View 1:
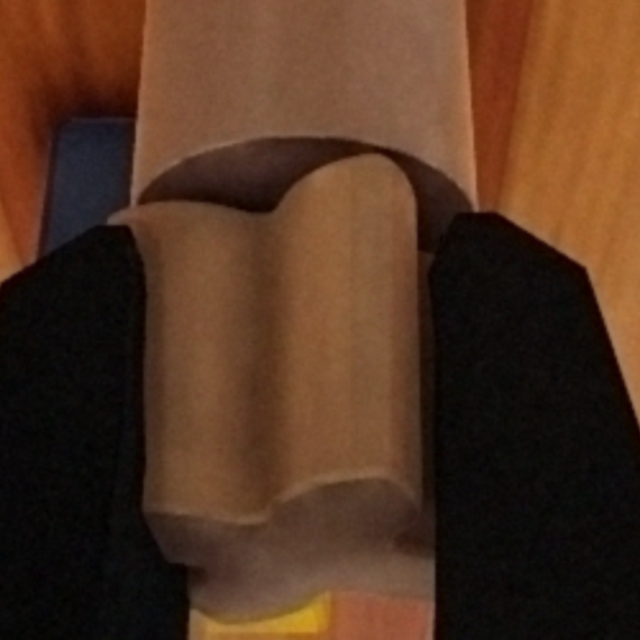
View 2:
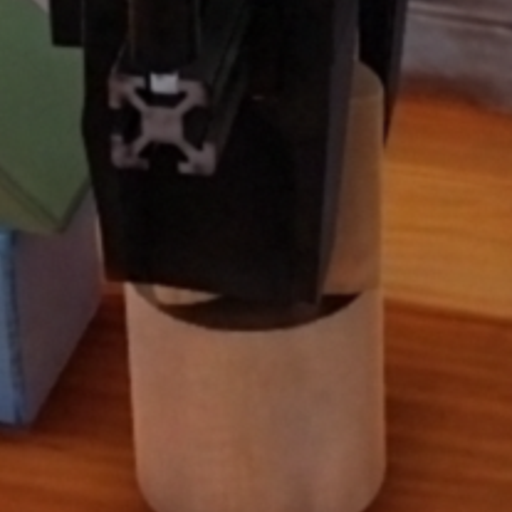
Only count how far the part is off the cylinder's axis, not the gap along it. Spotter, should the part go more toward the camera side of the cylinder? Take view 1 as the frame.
No
